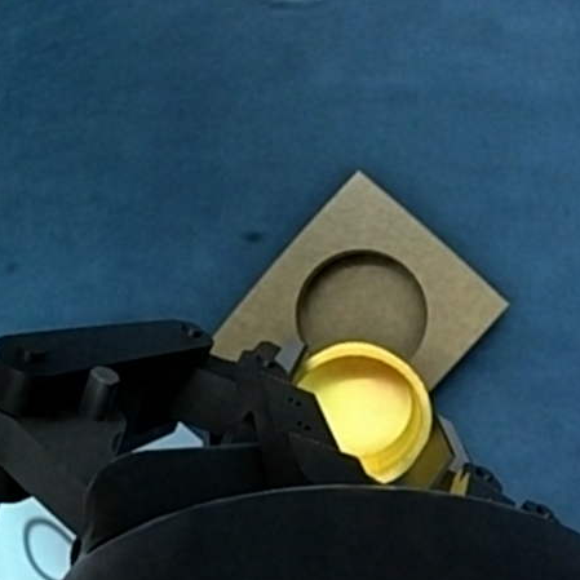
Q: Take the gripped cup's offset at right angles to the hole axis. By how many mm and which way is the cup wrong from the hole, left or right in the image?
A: 1 mm left
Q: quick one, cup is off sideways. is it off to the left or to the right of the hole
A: to the left
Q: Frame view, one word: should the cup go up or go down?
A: up
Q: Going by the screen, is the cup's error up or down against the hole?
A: The error is down on the screen.
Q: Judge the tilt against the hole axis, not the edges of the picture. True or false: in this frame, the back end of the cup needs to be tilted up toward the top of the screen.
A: True
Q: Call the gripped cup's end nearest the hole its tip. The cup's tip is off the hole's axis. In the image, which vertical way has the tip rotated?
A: Up
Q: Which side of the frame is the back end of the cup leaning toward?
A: Right
